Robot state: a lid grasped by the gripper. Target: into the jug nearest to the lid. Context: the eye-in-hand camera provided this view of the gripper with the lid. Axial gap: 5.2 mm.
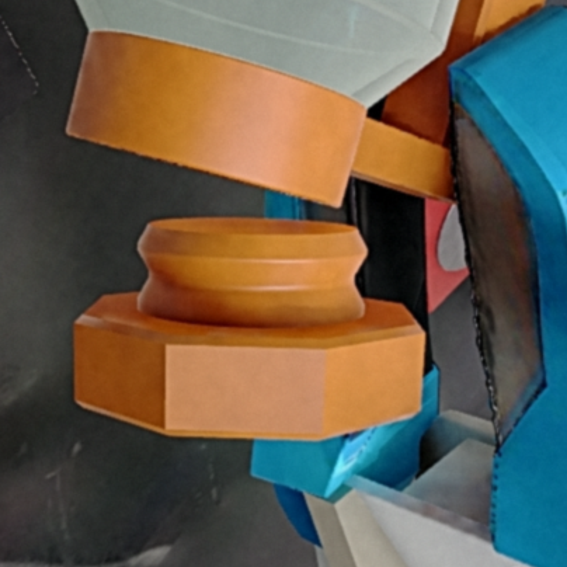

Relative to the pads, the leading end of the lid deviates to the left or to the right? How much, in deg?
Right, 2°
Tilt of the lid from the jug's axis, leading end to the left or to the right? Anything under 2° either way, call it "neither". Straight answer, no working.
Left
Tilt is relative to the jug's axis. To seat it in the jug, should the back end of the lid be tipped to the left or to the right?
left
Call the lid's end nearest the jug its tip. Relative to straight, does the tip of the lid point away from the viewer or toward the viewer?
toward
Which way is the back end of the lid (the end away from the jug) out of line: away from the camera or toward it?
Away from the camera
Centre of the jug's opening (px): (203, 171)
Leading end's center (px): (252, 225)
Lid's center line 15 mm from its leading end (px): (249, 338)
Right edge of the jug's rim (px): (310, 200)
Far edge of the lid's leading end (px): (250, 217)
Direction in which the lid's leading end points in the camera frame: [0.02, -0.97, -0.23]
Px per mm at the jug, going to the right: 7.1
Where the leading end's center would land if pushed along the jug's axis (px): (263, 186)
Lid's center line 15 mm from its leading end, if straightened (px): (223, 335)
